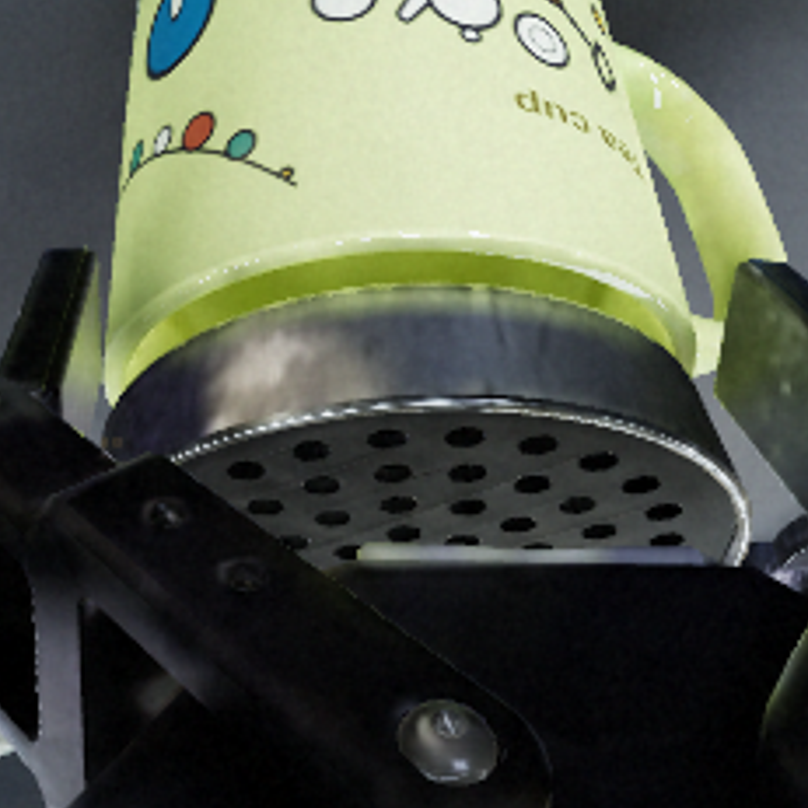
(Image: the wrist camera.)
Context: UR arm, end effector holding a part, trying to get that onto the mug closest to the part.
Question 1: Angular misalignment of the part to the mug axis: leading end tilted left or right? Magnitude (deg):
Left, 1.0°

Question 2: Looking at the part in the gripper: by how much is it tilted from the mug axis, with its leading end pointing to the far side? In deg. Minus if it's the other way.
4.5

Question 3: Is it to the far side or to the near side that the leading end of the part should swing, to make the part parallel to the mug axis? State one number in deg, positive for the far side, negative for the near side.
-4.5
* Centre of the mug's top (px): (397, 396)
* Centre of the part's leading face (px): (396, 448)
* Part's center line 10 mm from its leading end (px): (403, 514)
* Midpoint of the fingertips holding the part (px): (397, 277)
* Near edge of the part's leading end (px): (379, 277)
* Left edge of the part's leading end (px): (107, 471)
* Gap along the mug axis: 0.006 m
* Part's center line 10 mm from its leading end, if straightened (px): (402, 517)
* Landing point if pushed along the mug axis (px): (392, 408)
